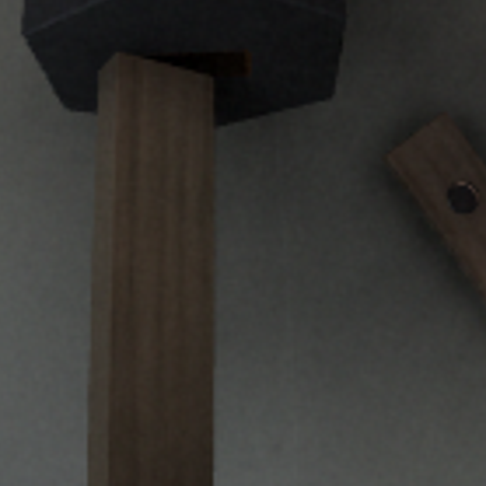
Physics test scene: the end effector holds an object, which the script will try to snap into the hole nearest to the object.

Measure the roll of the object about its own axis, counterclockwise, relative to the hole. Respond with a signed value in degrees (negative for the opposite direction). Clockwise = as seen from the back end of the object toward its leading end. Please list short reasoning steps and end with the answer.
Across its leading end, its midline runs from [107, 60] to [203, 84]
Matched to the hole, that would run from [103, 75] to [211, 70]
So it's rolled about 35° clockwise
=> -35
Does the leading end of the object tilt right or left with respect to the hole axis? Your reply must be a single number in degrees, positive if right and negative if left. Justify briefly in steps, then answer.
Leading end at [157, 72]
50 mm back along its center line: [153, 376]
If it were straight, that would be at [157, 377]
The difference has a component of 4.0 px left
At about 6.84 px/mm, that's 4.0 / 6.84 = 0.6 mm
Its back end leans asin(0.6 / 50) = 1° that way, so its leading end points right
=> 1
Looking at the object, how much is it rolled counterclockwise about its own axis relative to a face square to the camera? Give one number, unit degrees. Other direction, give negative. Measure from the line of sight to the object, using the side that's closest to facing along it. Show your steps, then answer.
Across its leading end, its midline runs from [107, 60] to [203, 84]
Square to the camera, that would run from [102, 72] to [211, 73]
So it's rolled about 27° clockwise
=> -27
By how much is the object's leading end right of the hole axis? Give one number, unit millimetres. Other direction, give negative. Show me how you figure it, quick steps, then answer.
Leading end at [157, 72], hole at [190, 65]
Gap along the axis ≈ 1.3 mm
Pushed straight in, it lands at [157, 65]
Its miss has a component of 33.0 px left
Scale that way ≈ 6.29 px/mm
Offset = 33.0 / 6.29 = 5.2 mm
=> -5.2
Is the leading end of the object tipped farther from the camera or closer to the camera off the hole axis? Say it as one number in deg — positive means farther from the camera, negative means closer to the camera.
1
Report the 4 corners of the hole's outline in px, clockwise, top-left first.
[130, 57], [245, 51], [246, 74], [138, 79]
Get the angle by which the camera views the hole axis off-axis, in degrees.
61°
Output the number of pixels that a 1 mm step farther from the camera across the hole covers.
2.9
